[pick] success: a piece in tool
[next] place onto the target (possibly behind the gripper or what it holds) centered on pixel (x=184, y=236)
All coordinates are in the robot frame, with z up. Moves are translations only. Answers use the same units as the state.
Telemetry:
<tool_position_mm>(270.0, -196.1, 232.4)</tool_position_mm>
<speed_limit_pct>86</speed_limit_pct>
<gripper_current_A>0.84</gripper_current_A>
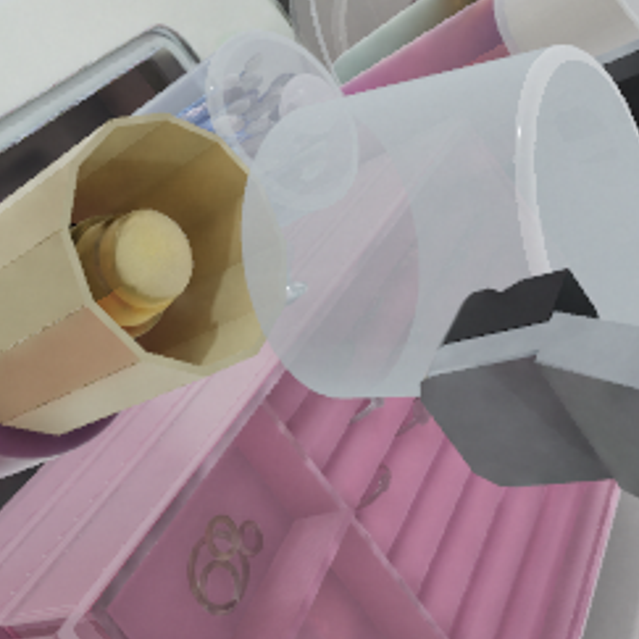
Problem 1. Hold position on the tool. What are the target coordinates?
(270.0, -196.1, 232.4)
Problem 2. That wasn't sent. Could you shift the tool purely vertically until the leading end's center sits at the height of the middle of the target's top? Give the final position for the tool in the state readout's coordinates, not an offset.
(270.0, -196.1, 224.2)
